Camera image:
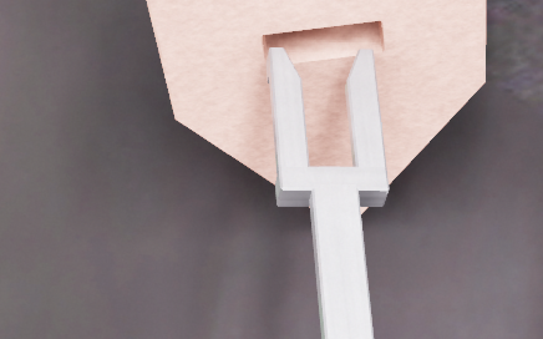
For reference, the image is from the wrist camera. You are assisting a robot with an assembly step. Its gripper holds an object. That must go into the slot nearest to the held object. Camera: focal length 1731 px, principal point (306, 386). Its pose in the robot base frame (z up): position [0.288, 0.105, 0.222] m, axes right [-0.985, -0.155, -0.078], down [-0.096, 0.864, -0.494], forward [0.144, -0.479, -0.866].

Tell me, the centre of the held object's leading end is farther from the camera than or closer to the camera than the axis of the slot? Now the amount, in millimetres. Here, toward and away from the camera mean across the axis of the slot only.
0 mm
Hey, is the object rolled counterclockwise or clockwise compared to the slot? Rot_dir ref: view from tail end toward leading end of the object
Clockwise
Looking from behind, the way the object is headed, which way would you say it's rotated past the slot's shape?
Clockwise.
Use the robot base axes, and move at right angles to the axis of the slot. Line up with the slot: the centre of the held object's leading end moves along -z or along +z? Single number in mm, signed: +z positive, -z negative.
0
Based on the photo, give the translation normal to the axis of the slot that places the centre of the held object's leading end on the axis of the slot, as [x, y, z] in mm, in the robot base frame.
[-0.7, -0.2, -0.3]
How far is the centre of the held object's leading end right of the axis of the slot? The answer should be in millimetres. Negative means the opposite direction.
-1
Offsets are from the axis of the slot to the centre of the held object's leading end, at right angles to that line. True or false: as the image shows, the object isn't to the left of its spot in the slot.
False
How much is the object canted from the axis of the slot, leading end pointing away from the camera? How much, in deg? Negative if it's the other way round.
-4.9
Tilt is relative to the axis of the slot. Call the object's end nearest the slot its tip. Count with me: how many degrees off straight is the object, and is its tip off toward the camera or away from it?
4.9 degrees, toward the camera.
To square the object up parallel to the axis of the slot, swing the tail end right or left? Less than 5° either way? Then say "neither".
neither
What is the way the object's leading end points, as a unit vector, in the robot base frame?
[0.22, -0.97, 0.08]
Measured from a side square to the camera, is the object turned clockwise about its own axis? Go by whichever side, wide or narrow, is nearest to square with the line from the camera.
Yes
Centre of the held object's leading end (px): (319, 56)
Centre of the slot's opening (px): (323, 43)
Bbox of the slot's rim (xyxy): [260, 20, 384, 66]
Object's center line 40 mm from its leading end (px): (345, 323)
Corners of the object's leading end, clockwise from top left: (269, 45), (373, 47), (368, 66), (265, 64)
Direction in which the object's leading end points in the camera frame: [-0.08, -0.90, 0.42]
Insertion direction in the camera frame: [-0.08, -0.86, 0.50]
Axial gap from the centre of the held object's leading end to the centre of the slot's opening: 2 mm
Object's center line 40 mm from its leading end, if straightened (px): (347, 309)
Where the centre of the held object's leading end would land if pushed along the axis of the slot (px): (318, 43)
